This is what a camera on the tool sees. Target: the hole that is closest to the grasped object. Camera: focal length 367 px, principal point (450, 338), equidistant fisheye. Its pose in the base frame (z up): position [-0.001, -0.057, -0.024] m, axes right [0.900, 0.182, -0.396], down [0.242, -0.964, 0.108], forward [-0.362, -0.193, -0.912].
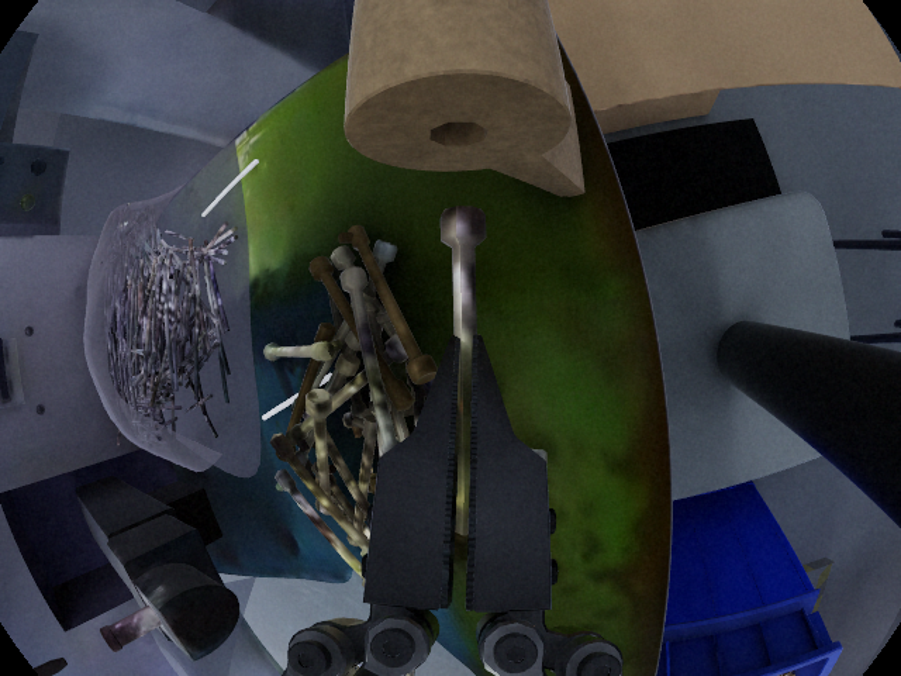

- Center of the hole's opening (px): (458, 134)
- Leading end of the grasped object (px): (462, 210)
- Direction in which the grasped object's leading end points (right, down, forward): [-0.02, -1.00, -0.09]

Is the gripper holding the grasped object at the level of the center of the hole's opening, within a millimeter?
No
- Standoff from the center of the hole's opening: 20.2 mm

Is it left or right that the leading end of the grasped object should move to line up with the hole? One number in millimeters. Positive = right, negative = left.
0.0

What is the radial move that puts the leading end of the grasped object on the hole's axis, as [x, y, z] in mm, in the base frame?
[0.1, 0.0, 0.3]

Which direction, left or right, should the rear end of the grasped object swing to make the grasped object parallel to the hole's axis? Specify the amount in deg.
1 degree right
